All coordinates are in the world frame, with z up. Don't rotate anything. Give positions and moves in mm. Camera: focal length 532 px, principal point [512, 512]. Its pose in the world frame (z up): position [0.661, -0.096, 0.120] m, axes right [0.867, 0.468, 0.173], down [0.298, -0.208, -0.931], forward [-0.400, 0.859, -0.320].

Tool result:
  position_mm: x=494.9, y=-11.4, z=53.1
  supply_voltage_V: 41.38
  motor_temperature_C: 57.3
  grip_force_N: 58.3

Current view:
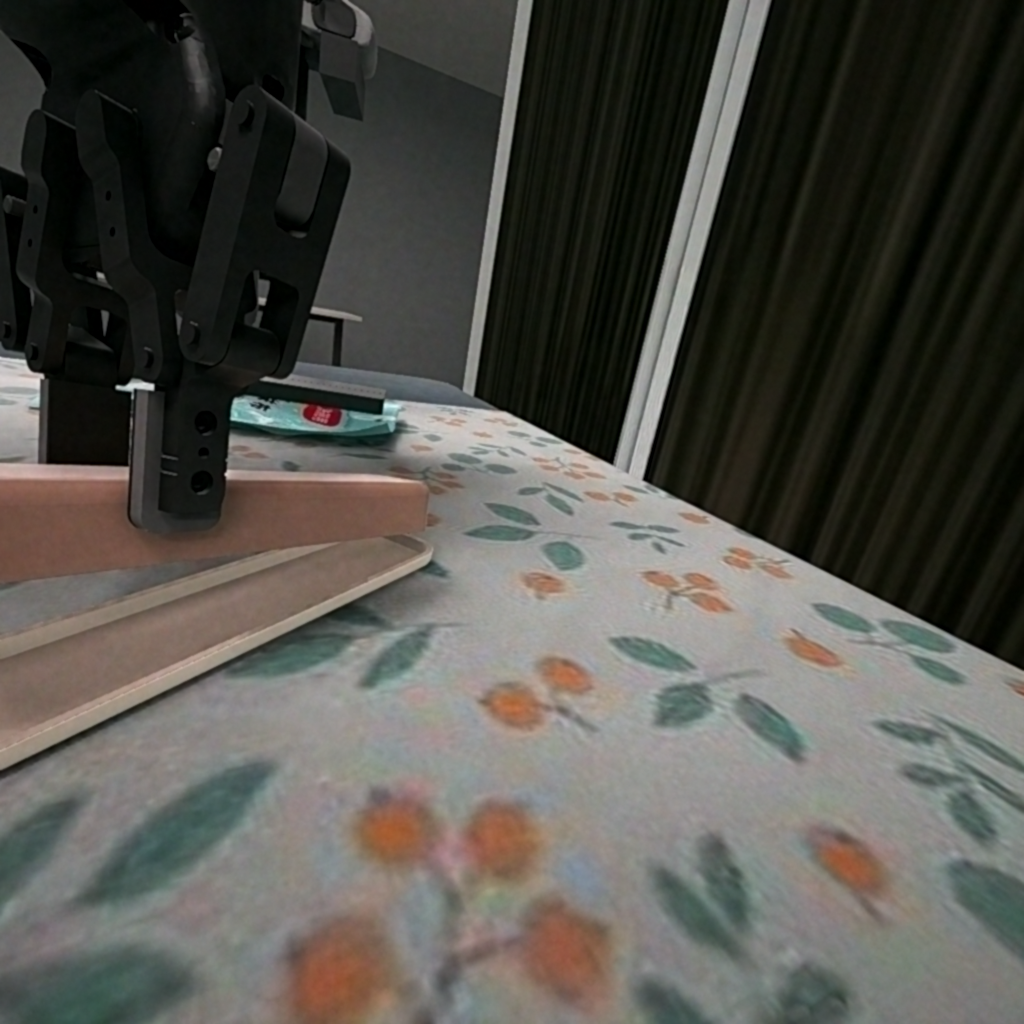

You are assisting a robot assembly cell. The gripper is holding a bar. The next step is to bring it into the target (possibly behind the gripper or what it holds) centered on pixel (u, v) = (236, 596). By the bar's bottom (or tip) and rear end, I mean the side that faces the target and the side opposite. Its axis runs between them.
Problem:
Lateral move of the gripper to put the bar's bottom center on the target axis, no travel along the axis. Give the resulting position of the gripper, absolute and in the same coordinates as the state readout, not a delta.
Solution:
x=497.4, y=-10.2, z=53.1
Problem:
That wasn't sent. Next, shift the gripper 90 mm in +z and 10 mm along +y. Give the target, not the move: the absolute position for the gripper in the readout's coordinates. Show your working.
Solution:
Now at x=494.9, y=-11.4, z=53.1
Move by x=0.0, y=10.0, z=90.0
x: 494.9 + 0.0 = 494.9
y: -11.4 + 10.0 = -1.4
z: 53.1 + 90.0 = 143.1
Answer: x=494.9, y=-1.4, z=143.1
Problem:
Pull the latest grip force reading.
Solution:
58.3 N
